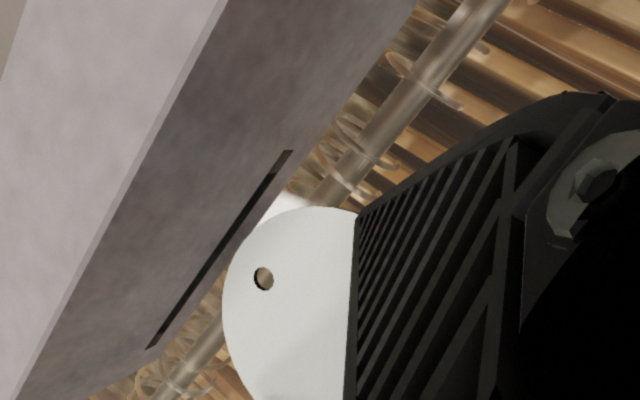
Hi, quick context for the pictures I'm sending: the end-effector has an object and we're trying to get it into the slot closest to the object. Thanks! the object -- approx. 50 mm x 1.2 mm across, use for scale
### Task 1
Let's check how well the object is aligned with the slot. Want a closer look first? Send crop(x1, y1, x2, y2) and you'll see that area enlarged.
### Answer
crop(90, 30, 460, 400)
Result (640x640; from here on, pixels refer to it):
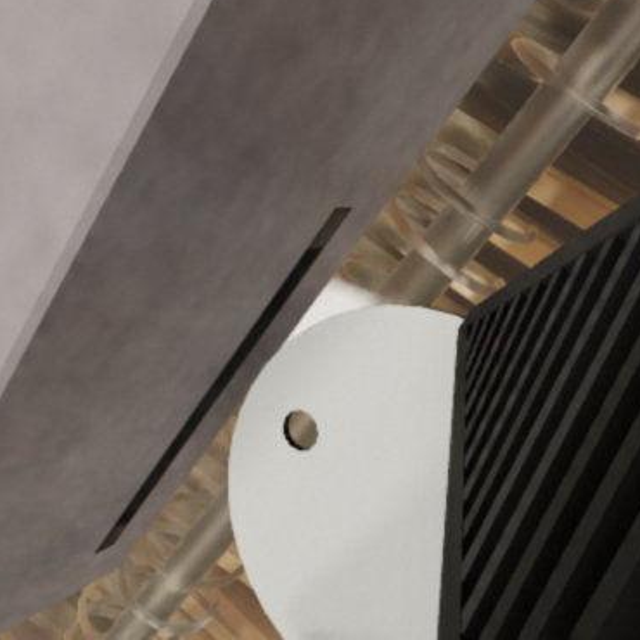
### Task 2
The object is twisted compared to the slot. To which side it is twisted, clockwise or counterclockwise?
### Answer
Clockwise
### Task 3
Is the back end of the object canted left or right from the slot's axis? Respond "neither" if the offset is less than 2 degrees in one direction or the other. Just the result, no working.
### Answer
right
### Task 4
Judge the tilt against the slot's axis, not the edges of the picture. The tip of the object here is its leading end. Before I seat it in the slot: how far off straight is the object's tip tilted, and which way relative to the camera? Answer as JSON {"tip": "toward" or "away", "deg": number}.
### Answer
{"tip": "away", "deg": 4}
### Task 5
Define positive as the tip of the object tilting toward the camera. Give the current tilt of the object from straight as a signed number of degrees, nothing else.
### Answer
-4
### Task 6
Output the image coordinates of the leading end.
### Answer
[253, 385]
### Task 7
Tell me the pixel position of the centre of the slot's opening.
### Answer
[207, 401]
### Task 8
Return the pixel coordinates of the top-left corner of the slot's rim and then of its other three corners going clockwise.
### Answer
[308, 248], [322, 247], [129, 520], [112, 529]
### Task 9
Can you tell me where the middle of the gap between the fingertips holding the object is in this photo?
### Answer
[444, 559]
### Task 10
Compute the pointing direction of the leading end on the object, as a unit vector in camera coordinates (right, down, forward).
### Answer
[-0.76, -0.57, 0.31]
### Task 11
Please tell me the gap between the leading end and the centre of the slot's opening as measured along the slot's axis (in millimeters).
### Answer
2.4
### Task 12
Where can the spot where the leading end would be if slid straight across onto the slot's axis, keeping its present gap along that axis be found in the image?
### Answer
[219, 415]
